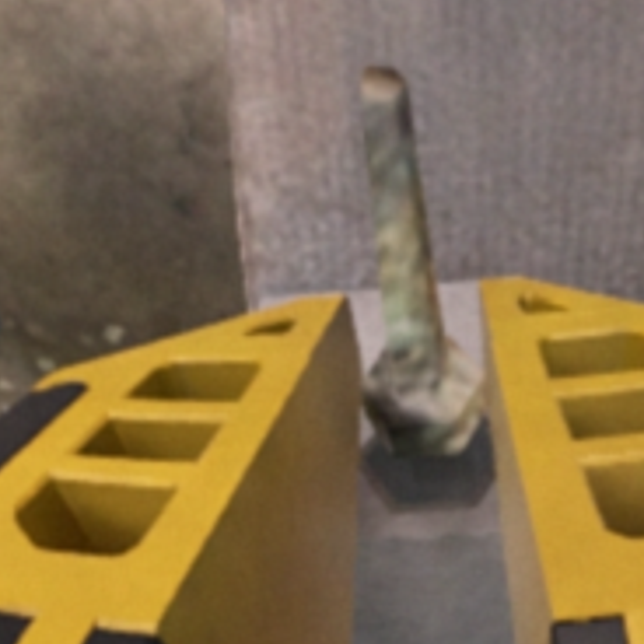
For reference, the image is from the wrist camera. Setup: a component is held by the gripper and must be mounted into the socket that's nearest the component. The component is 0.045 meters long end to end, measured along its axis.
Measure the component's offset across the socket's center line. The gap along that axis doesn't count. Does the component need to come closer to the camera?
No.
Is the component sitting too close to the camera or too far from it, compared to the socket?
Too close
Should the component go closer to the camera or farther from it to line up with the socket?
Farther
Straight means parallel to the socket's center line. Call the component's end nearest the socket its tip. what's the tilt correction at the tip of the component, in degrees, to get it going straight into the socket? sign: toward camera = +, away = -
+6°
